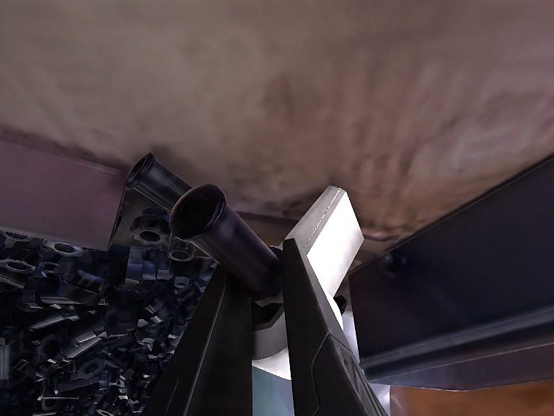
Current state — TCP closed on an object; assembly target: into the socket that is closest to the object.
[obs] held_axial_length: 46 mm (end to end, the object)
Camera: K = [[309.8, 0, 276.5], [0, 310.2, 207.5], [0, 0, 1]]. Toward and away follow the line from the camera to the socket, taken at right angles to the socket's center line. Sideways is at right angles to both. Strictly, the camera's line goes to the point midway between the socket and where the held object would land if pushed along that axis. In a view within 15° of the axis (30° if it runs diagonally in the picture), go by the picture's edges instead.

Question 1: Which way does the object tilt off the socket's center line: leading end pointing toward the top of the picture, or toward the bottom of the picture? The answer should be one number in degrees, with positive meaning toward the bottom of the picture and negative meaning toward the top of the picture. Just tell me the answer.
-0.8
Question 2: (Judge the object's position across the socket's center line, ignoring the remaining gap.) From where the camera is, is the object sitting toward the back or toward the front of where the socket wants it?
front
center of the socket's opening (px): (258, 297)
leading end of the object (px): (272, 280)
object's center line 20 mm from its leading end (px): (245, 255)
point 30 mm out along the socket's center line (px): (216, 264)
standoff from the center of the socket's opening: 9 mm
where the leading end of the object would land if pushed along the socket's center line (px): (282, 289)
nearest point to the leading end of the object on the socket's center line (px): (247, 288)
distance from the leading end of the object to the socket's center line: 10 mm
